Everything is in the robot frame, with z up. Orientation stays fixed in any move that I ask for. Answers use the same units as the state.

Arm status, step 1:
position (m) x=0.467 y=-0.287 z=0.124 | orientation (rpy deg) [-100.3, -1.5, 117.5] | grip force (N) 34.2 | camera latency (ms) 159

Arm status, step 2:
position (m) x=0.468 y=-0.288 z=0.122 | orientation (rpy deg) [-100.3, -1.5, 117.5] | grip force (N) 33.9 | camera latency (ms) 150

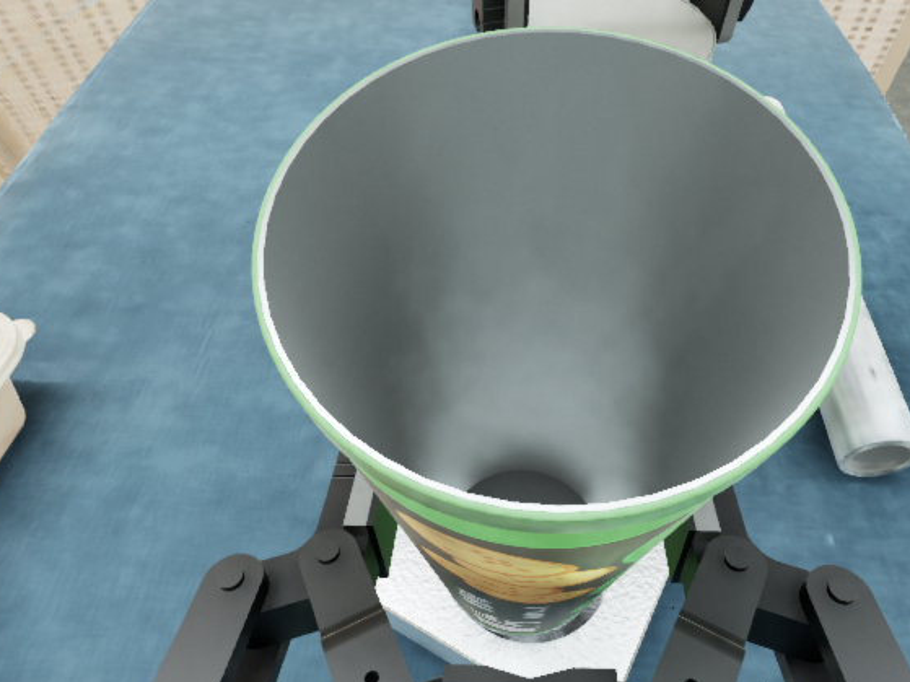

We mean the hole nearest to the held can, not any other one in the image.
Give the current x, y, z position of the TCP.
x=0.468 y=-0.288 z=0.122

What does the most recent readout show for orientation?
[-100.3, -1.5, 117.5]

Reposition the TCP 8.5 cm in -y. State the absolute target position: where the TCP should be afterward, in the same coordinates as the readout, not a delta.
x=0.468 y=-0.373 z=0.122

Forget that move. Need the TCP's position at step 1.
x=0.467 y=-0.287 z=0.124
